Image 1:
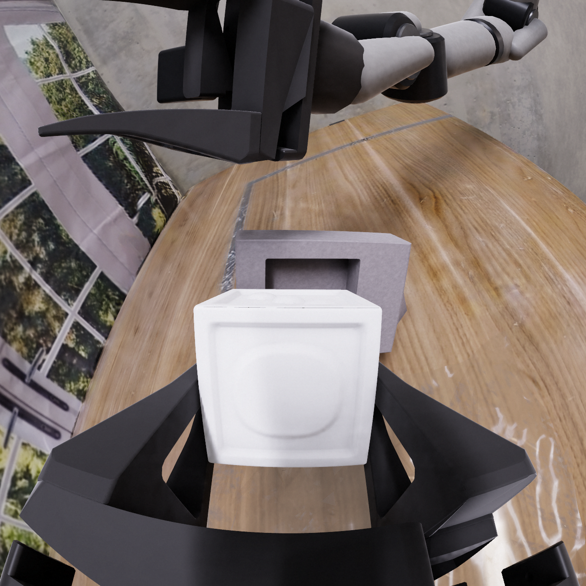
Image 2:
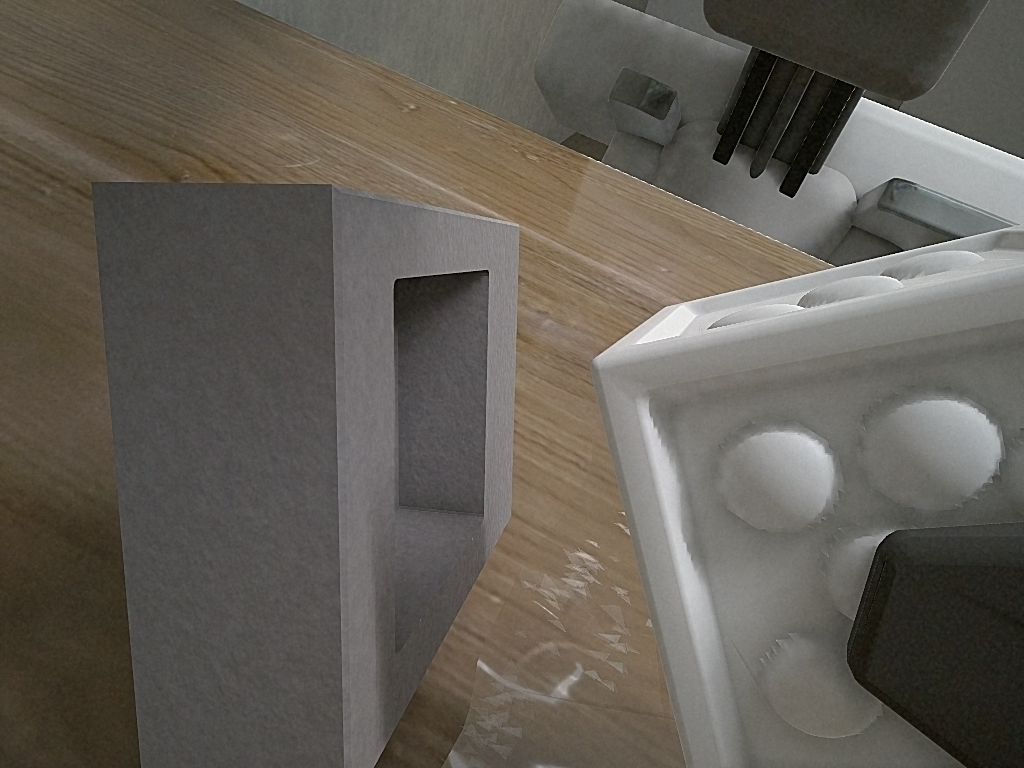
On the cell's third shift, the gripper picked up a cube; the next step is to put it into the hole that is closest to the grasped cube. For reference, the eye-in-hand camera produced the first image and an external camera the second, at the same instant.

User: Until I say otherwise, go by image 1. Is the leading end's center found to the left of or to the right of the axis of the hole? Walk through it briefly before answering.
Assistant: Leading end at [289, 347], hole at [311, 303]
Gap along the axis ≈ 38.0 mm
Pushed straight in, it lands at [280, 311]
Its miss has a component of 32.1 px left
Scale that way ≈ 1.74 px/mm
Offset = 32.1 / 1.74 = 18.4 mm
So: Left

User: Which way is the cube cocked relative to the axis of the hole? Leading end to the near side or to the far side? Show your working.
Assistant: Leading end at [289, 347]
50 mm back along its center line: [287, 393]
If it were straight, that would be at [309, 428]
The difference has a component of 34.7 px to the near side
At about 2.21 px/mm, that's 34.7 / 2.21 = 15.7 mm
Its rear end leans asin(15.7 / 50) = 18° that way, so its leading end points to the far side
So: Far side

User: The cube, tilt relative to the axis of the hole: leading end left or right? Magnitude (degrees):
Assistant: 2° right
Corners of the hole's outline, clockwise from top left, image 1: [265, 258], [360, 258], [350, 341], [265, 345]
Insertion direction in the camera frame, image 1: [-0.14, -0.38, 0.91]
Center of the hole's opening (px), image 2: [450, 430]
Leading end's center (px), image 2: [675, 513]
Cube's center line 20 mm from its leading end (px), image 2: [830, 494]
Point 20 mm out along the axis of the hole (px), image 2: [564, 439]
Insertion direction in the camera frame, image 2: [-0.98, -0.06, 0.19]
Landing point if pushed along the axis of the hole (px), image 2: [415, 487]

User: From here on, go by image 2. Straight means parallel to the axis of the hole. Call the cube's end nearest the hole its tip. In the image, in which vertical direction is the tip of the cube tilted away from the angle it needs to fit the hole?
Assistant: Down

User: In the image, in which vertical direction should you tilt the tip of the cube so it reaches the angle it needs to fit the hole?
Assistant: Up

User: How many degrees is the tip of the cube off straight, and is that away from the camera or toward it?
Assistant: 13°, away from the camera

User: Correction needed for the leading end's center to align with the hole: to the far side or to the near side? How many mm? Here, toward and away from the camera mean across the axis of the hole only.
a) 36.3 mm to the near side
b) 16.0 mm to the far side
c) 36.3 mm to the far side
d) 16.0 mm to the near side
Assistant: b

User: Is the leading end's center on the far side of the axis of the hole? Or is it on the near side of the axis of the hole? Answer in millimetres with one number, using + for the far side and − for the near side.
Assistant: -16.0
